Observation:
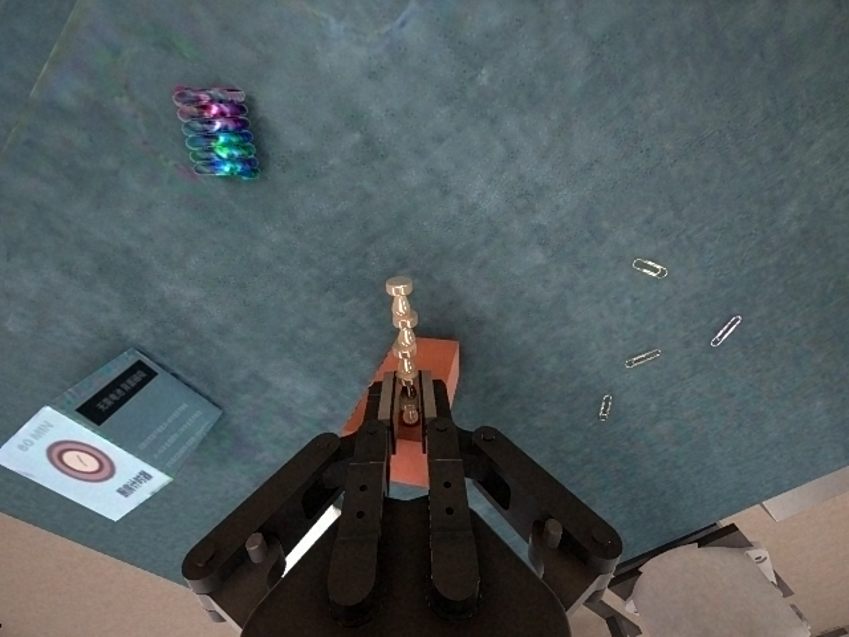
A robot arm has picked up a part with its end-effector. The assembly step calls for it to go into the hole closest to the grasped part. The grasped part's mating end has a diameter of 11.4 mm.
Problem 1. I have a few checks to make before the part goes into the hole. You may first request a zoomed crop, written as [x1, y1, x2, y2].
[350, 330, 490, 470]
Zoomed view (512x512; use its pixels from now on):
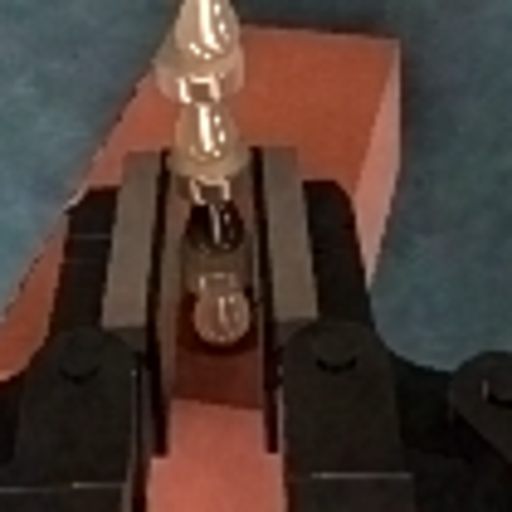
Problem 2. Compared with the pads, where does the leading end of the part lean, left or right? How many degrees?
Right, 1°
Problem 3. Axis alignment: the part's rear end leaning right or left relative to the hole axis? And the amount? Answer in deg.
0°
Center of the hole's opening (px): (224, 317)
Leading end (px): (223, 329)
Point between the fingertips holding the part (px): (213, 229)
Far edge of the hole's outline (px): (221, 282)
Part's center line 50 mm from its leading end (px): (200, 48)
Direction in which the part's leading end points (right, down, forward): [0.04, 0.88, 0.48]
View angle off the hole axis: 47°
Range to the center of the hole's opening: 20.2 cm
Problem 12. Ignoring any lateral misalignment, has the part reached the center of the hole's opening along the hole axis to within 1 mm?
Yes
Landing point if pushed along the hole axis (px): (223, 331)
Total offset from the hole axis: 2.9 mm
